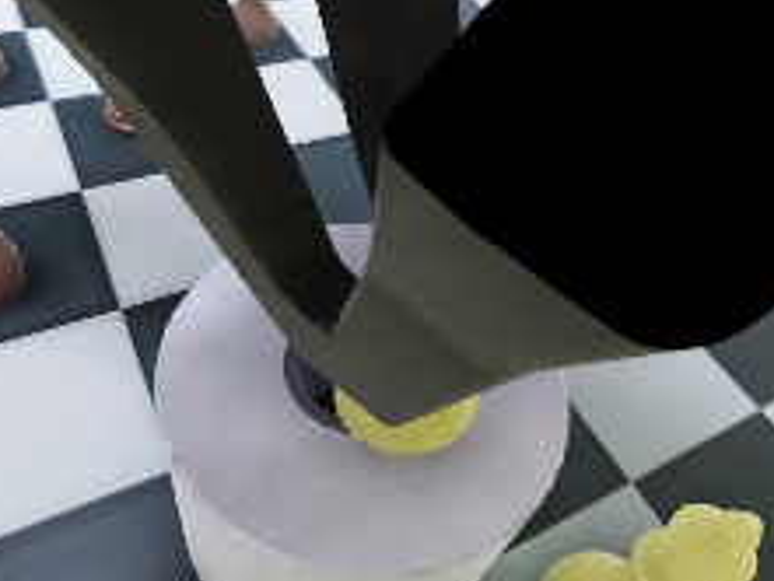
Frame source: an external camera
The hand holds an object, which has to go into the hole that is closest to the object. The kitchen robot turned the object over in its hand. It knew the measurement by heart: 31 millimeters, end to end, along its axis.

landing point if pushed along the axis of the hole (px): [403, 401]
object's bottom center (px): [405, 395]
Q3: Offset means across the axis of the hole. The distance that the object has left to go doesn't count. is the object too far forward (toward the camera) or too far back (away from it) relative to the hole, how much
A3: too far forward, 3.8 mm
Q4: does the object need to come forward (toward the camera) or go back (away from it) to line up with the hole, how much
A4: back, 3.8 mm
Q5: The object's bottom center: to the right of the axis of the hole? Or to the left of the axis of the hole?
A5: right
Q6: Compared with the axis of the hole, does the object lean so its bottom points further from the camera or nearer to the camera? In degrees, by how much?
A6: 5° further
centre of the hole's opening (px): [368, 364]
